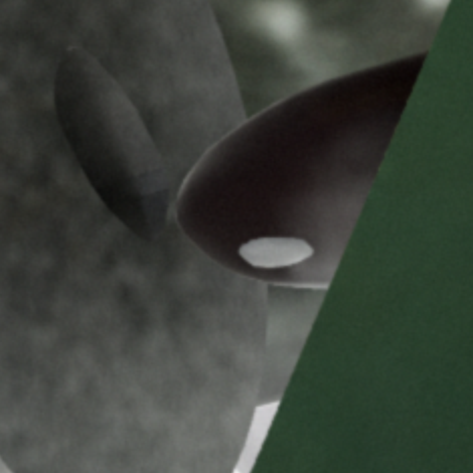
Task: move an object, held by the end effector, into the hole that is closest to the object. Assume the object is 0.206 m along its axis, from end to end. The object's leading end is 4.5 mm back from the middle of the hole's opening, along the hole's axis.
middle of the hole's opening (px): x=114, y=145
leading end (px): x=201, y=228
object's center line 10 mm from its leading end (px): x=294, y=205
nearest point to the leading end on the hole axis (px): x=165, y=131
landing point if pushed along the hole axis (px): x=152, y=241
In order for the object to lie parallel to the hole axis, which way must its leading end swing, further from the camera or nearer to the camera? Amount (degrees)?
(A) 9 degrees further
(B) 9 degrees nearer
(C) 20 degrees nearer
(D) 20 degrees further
C
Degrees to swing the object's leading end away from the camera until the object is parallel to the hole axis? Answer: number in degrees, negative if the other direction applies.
-20
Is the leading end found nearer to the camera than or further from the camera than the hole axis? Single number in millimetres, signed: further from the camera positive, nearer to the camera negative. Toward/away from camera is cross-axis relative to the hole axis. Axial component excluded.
3
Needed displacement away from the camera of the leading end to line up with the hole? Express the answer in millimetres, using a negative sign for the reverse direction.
-3
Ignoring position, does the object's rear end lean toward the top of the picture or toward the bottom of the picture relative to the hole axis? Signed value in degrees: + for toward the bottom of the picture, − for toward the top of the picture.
0
